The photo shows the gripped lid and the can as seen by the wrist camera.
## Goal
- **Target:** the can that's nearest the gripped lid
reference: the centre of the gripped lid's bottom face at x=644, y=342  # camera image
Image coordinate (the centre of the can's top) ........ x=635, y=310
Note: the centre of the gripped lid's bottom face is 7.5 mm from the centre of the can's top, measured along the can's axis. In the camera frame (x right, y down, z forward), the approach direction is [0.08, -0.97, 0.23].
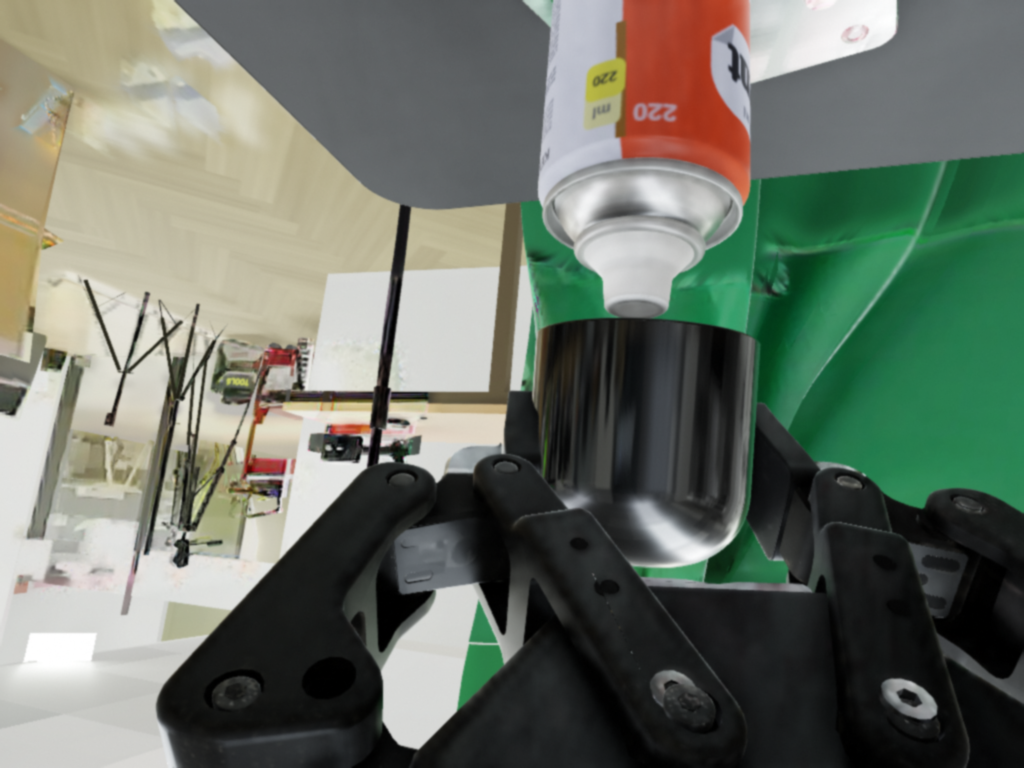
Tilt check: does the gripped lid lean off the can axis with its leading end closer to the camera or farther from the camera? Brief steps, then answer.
If it were straight, the gripped lid would be seen about 73° from end-on
It's seen about 79° from end-on
Its back end leans 79 - 73 = 6° farther from the camera, so its leading end points closer to the camera
Final answer: Closer
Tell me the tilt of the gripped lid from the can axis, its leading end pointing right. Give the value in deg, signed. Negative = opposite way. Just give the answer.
1
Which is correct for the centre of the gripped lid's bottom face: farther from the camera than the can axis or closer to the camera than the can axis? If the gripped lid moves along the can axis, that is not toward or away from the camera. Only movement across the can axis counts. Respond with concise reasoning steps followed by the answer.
Leading end at x=644, y=342, can at x=635, y=310
Gap along the axis ≈ 7.5 mm
Pushed straight on, it lands at x=645, y=313
Its miss has a component of 2.8 px farther from the camera
Scale that way ≈ 1.38 px/mm
Offset = 2.8 / 1.38 = 2.0 mm
Final answer: Farther
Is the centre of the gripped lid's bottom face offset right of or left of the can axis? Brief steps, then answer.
Leading end at x=644, y=342, can at x=635, y=310
Gap along the axis ≈ 7.5 mm
Pushed straight on, it lands at x=645, y=313
Its miss has a component of 9.9 px right
Scale that way ≈ 4.12 px/mm
Offset = 9.9 / 4.12 = 2.4 mm
Final answer: Right
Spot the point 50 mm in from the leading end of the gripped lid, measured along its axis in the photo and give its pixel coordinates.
x=631, y=549
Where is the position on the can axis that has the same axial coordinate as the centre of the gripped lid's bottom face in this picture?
x=634, y=339
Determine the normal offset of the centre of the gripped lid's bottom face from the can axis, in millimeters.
3.2 mm
